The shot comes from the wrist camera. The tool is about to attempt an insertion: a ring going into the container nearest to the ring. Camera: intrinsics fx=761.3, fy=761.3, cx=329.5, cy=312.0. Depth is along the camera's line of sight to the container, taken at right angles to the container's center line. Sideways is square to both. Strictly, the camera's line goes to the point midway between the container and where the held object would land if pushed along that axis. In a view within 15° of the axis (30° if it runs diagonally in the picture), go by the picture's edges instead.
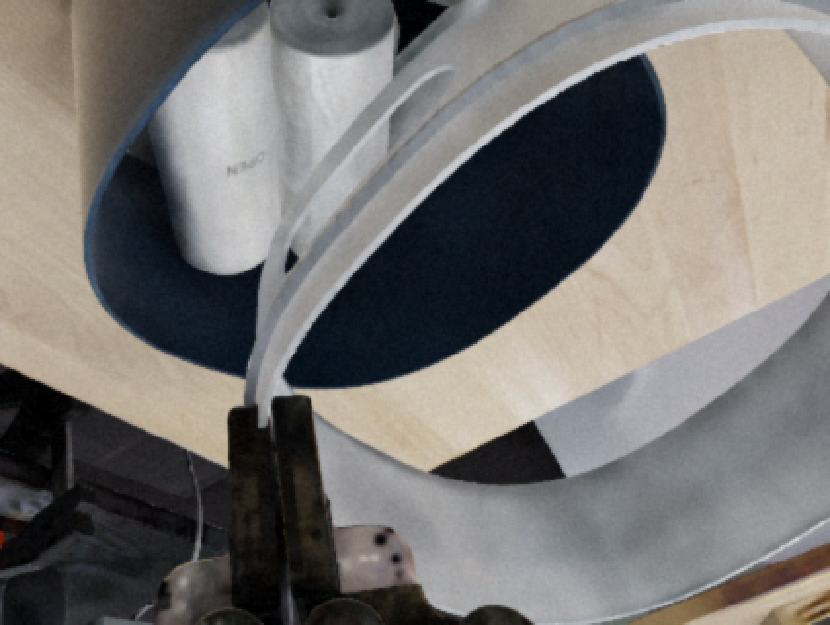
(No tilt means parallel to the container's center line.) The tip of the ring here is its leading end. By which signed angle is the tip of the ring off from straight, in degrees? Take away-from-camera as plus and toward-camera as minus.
+17°

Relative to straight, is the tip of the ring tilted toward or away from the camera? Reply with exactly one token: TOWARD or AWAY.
AWAY

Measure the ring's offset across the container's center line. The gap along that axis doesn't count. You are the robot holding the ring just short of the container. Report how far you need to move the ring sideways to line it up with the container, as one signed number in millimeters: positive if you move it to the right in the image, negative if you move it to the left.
-30 mm
